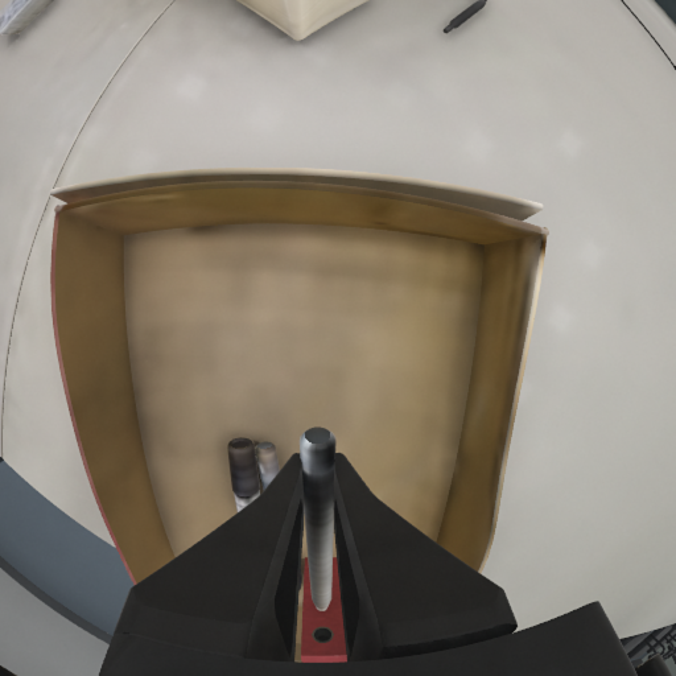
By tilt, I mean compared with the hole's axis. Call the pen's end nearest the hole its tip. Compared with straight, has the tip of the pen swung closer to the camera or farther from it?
farther

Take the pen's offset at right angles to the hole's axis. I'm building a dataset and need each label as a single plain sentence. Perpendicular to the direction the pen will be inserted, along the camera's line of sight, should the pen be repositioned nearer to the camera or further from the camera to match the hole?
It should be repositioned nearer to the camera.

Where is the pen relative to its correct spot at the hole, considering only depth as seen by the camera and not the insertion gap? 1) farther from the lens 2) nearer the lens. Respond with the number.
1

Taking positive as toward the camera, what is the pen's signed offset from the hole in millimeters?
-2.2 mm
